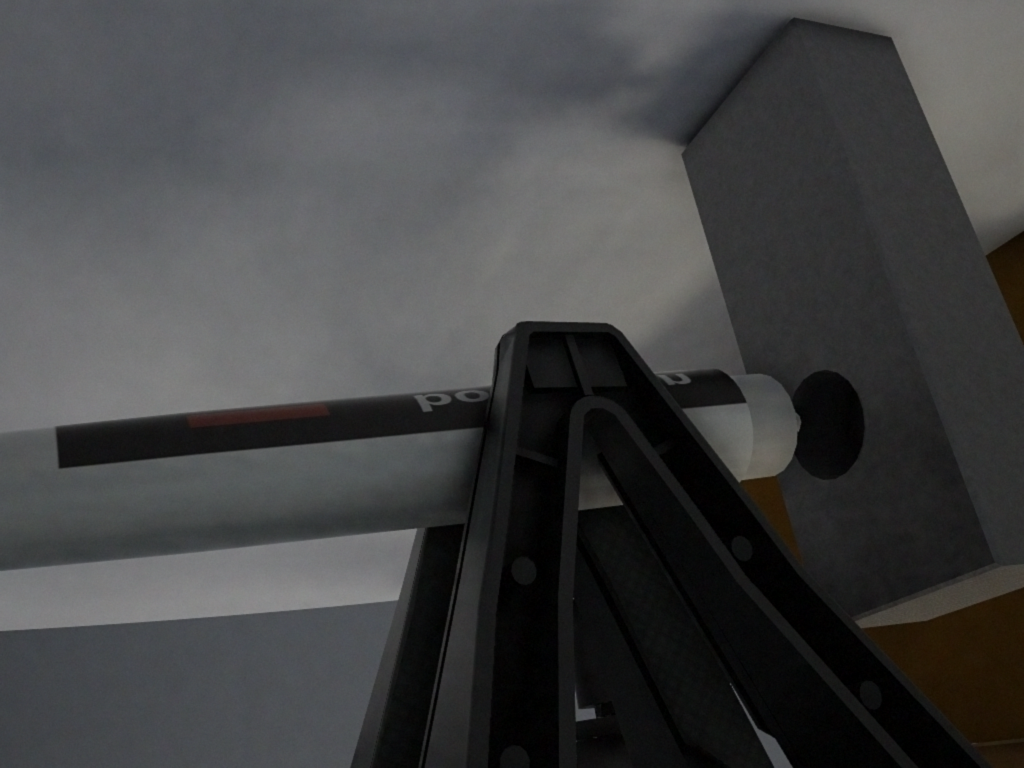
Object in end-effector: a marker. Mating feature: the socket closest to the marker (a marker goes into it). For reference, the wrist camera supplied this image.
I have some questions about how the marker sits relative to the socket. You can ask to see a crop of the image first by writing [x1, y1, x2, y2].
[410, 150, 870, 610]
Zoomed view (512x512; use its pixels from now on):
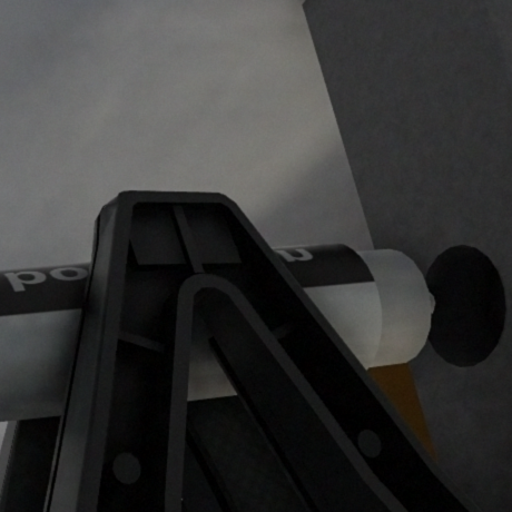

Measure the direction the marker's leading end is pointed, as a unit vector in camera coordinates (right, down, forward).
[0.90, -0.06, 0.43]

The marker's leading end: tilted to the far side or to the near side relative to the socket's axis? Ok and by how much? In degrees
1 deg to the far side

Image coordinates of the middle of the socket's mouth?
(461, 305)

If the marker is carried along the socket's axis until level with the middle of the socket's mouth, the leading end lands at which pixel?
(457, 302)

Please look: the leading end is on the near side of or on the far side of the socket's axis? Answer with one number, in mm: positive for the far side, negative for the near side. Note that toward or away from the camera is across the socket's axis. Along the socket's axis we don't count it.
0.6

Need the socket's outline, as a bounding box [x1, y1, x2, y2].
[421, 245, 505, 366]

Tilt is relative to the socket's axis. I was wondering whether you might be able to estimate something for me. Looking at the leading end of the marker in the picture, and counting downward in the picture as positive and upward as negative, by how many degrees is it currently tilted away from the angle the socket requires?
-4°

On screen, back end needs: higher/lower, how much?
Higher, 4°

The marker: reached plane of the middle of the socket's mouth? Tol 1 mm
No

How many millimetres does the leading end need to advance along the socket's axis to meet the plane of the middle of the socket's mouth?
4.3 mm

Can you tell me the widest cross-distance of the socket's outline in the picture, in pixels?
122

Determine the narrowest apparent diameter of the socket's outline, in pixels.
84

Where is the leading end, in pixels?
(430, 302)

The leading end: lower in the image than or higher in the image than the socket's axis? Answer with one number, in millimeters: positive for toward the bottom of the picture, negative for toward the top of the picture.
-0.5

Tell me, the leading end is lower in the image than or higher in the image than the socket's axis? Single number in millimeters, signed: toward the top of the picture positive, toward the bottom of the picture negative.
0.5
